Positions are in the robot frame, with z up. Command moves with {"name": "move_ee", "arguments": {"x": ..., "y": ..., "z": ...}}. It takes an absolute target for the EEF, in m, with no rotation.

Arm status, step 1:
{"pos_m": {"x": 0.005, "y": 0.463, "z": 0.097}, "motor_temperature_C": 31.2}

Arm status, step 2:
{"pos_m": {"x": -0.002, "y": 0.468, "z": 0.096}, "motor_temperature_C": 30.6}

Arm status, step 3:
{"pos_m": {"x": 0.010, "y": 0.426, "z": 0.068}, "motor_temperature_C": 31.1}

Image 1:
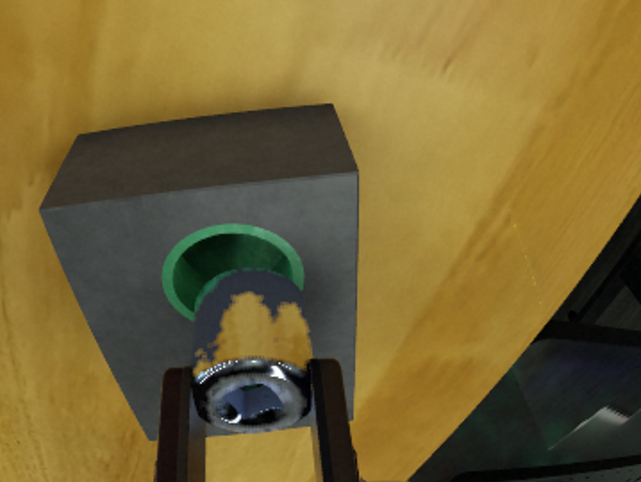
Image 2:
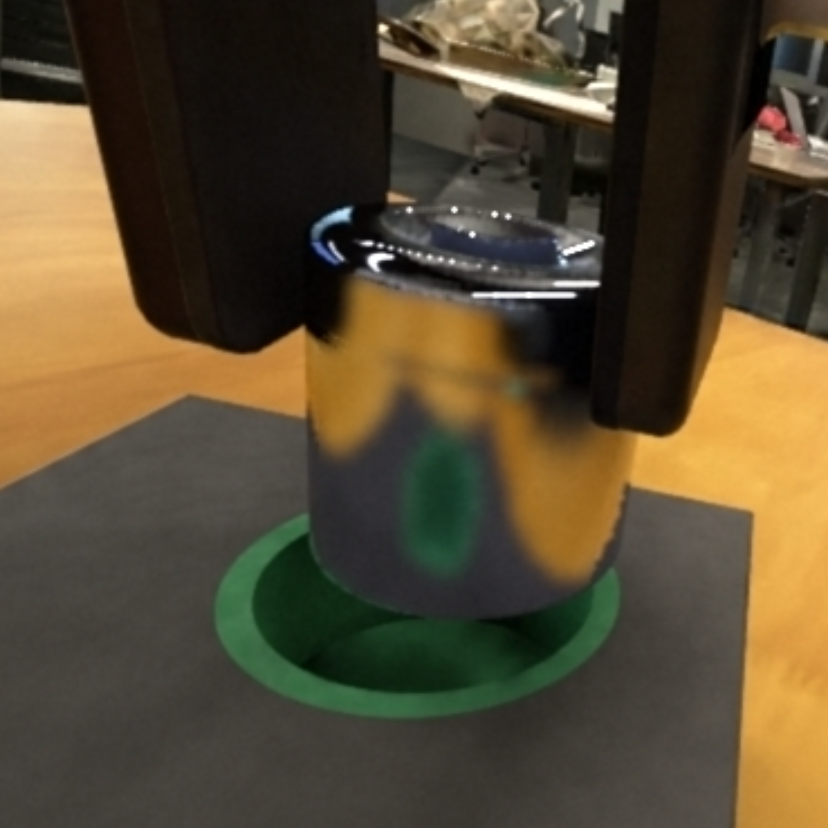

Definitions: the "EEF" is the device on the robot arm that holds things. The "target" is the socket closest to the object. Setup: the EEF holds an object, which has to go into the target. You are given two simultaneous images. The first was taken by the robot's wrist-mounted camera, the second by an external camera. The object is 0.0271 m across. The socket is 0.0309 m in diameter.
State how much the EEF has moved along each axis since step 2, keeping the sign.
{"x": 0.012, "y": -0.042, "z": -0.028}

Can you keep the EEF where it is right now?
{"name": "move_ee", "arguments": {"x": 0.010, "y": 0.426, "z": 0.068}}
